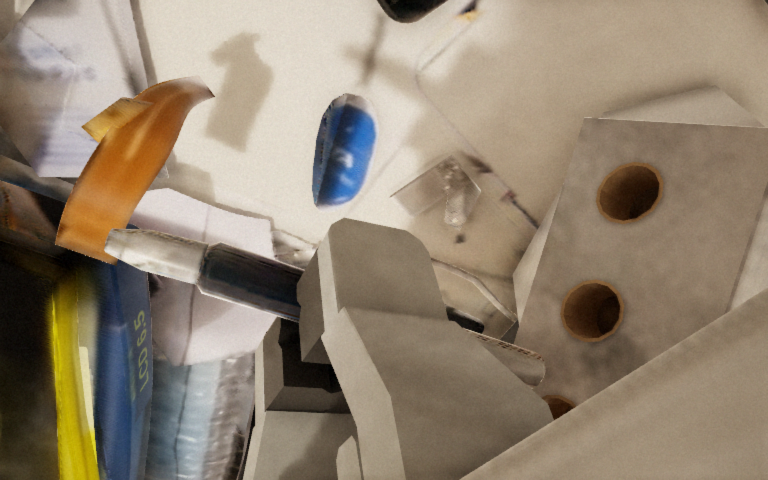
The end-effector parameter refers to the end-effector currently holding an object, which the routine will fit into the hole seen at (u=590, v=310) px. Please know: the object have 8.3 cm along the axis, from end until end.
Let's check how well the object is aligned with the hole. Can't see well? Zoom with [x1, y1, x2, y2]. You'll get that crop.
[450, 200, 730, 480]
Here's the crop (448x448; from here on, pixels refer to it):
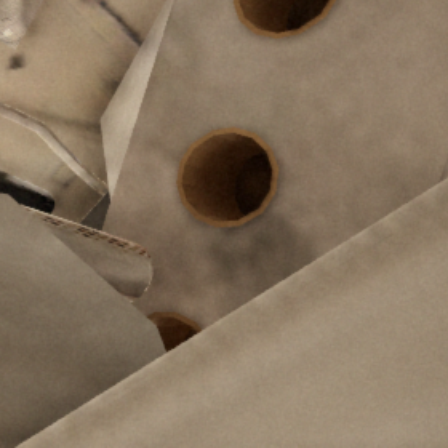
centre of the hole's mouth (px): (225, 176)
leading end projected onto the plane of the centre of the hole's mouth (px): (191, 277)
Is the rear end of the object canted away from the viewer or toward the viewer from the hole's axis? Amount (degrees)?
away, 24°
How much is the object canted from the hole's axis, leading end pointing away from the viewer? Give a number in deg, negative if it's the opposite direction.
-24
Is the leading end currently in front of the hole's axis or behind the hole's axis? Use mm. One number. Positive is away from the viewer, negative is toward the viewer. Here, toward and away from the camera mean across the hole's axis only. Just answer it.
4
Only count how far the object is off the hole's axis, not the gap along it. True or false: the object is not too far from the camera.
False
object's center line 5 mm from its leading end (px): (106, 265)
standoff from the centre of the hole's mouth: 14 mm
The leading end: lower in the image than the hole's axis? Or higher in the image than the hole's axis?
lower
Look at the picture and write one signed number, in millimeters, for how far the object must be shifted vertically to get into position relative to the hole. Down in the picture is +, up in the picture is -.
-14 mm
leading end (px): (138, 275)
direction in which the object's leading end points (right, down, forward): [0.90, 0.33, 0.30]
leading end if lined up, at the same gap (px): (175, 165)
